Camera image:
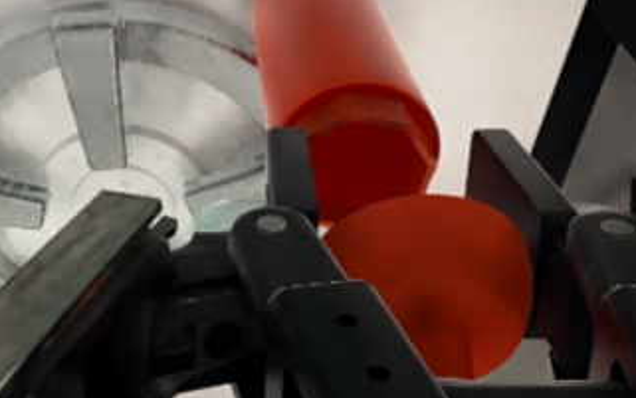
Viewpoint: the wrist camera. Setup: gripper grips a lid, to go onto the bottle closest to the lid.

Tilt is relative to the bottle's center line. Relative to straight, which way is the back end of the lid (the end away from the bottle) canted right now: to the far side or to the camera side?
Far side

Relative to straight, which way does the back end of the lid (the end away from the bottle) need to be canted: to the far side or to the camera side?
Camera side

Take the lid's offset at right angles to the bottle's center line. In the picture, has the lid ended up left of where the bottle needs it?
No

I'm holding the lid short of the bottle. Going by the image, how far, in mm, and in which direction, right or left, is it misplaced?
5.4 mm, right

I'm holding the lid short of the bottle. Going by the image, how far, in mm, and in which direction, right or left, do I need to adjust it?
5.4 mm, left

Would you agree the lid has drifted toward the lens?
Yes

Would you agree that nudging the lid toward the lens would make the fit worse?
Yes

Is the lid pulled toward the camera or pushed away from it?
pulled
